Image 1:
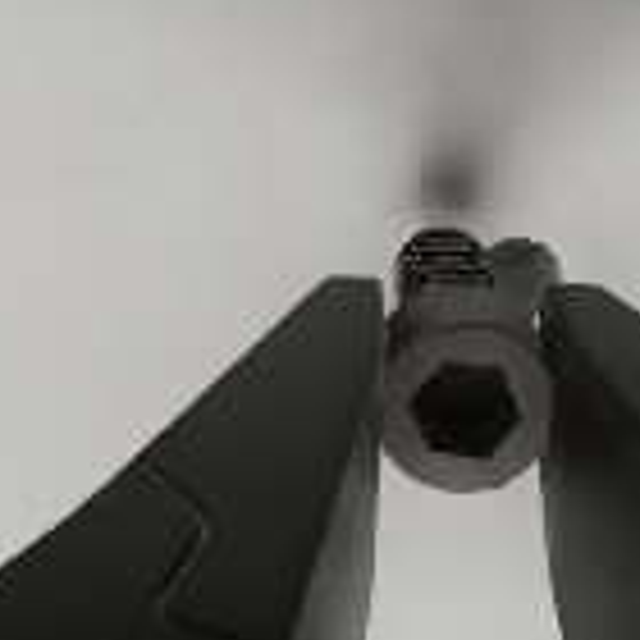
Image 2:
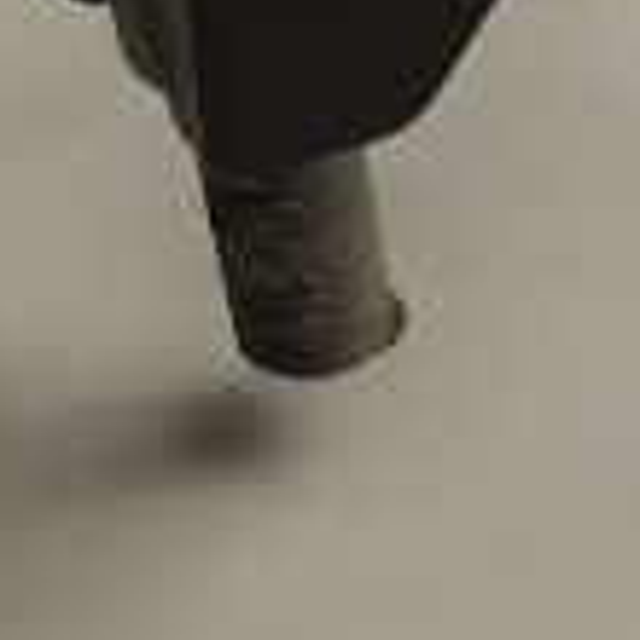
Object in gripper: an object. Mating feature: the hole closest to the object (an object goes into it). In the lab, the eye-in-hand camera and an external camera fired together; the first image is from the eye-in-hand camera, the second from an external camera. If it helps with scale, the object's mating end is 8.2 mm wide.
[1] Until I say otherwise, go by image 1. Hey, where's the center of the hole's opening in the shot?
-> (514, 282)
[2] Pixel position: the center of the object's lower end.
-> (441, 270)
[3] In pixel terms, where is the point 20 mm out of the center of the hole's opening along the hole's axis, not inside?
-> (548, 418)
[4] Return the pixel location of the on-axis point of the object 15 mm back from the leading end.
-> (452, 335)
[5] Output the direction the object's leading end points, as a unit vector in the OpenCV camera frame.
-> [-0.02, -0.22, 0.98]
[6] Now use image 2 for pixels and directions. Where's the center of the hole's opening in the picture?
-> (322, 314)
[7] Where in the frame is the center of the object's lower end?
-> (315, 329)
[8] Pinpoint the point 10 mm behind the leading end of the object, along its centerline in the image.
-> (287, 185)
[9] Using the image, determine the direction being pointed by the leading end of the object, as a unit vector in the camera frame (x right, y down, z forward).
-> [0.14, 0.65, 0.74]
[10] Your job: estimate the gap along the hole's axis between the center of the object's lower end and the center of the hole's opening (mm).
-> 5.5
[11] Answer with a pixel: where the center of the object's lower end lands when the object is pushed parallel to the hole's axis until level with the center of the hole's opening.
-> (311, 412)
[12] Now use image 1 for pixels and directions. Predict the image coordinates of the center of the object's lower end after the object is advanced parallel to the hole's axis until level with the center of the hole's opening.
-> (435, 237)
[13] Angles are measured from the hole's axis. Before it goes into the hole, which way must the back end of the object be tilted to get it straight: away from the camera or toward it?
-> The back end must be tilted 13° away from the camera.
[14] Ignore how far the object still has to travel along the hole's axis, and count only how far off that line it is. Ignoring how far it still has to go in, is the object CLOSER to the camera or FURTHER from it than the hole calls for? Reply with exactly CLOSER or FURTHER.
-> CLOSER
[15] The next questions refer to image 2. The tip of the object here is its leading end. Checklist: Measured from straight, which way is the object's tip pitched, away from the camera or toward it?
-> The tip is pitched 8° away from the camera.
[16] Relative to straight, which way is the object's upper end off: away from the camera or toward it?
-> Its upper end is off toward the camera.
